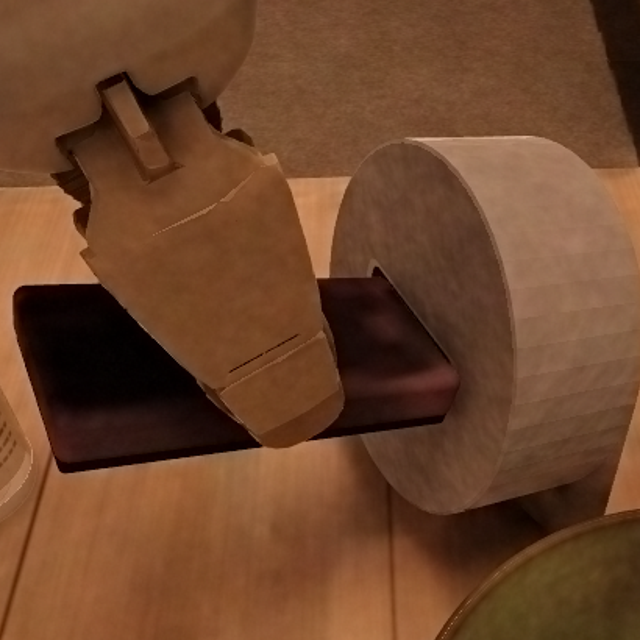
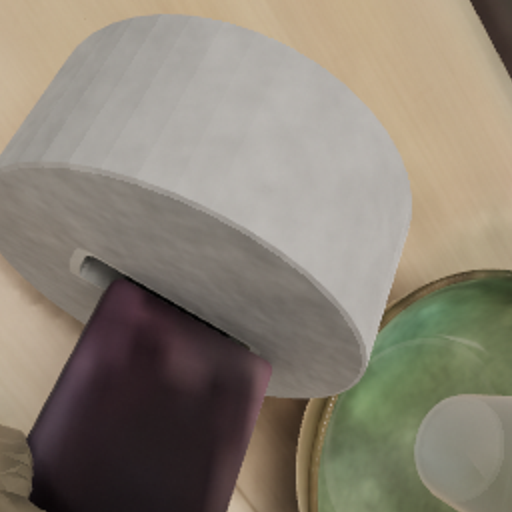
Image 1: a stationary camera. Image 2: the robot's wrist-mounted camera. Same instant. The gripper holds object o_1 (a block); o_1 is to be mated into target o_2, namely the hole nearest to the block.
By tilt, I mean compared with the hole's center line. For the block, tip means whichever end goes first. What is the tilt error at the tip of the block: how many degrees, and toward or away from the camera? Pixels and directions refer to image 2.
5° away from the camera

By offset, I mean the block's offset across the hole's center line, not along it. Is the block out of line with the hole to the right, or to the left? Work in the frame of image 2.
right

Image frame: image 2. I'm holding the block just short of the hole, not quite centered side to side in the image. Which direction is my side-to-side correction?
Leftward.

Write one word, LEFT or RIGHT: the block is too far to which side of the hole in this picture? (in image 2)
RIGHT
